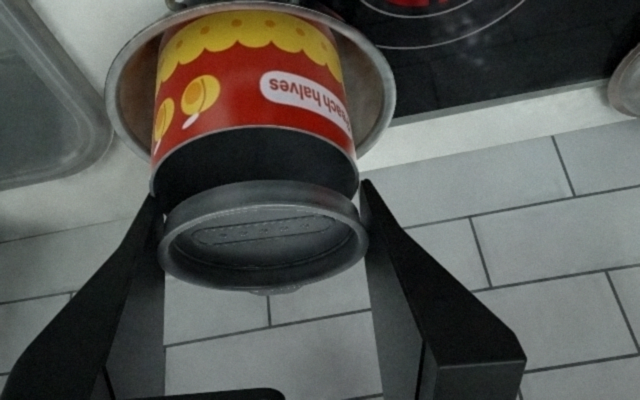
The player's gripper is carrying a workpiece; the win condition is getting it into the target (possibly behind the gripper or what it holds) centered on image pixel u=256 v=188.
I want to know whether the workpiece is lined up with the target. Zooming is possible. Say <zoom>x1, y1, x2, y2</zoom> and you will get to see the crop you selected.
<zoom>10, 40, 350, 380</zoom>
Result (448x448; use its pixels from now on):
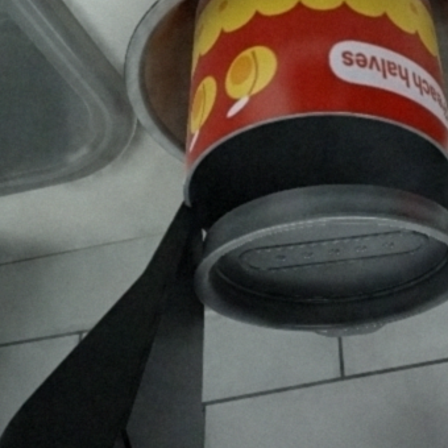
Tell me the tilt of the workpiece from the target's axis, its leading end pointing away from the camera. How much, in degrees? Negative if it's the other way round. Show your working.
Leading end at (333, 245)
10 mm back along its center line: (336, 284)
If it were straight, that would be at (336, 282)
The difference has a component of 1.2 px further from the camera
At about 1.93 px/mm, that's 1.2 / 1.93 = 0.6 mm
Its tail end leans asin(0.6 / 10) = 3° that way, so its leading end points nearer to the camera
So: -3
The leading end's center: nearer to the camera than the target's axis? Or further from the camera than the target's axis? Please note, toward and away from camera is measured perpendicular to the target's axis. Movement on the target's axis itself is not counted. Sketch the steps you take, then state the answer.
Leading end at (333, 245), target at (325, 195)
Gap along the axis ≈ 9.0 mm
Pushed straight in, it lands at (331, 213)
Its miss has a component of 18.4 px further from the camera
Scale that way ≈ 2.22 px/mm
Offset = 18.4 / 2.22 = 8.3 mm
So: further
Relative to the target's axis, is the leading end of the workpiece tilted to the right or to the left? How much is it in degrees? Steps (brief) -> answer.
Leading end at (333, 245)
10 mm back along its center line: (336, 284)
If it were straight, that would be at (336, 282)
The difference has a component of 0.3 px to the left
At about 4.29 px/mm, that's 0.3 / 4.29 = 0.1 mm
Its tail end leans asin(0.1 / 10) = 1° that way, so its leading end points to the right
So: right, 1°
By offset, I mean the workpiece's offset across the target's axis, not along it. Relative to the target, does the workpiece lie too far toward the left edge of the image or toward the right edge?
It lies too far toward the right edge.
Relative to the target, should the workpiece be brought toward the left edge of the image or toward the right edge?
It should be brought toward the left edge.
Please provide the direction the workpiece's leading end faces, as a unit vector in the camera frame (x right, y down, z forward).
[-0.10, -0.88, 0.47]
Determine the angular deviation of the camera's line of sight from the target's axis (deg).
57°
